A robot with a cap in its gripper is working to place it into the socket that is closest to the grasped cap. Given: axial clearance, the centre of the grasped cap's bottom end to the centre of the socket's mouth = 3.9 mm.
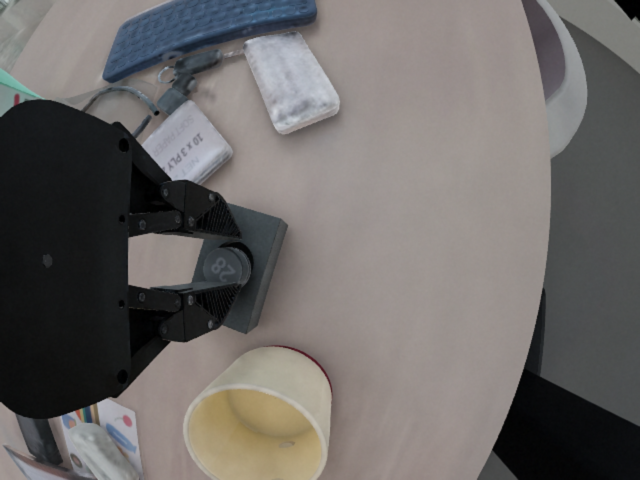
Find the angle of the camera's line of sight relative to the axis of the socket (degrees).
20°

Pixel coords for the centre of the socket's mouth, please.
[232, 262]

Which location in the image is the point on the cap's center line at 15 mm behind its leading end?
[223, 269]

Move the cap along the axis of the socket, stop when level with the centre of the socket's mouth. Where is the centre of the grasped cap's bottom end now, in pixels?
[232, 268]

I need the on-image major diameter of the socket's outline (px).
44 px

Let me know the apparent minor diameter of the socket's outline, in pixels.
41 px

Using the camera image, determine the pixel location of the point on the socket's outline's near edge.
[253, 263]

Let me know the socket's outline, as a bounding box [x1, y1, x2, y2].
[212, 240, 253, 284]

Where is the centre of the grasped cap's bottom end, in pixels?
[231, 268]

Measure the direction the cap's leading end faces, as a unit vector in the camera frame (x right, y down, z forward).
[0.06, 0.06, 1.00]

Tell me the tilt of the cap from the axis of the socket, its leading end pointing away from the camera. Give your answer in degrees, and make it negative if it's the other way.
-1

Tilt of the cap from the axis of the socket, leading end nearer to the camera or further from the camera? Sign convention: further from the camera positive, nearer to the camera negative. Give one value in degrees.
-1

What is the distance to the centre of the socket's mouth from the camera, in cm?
21.5 cm
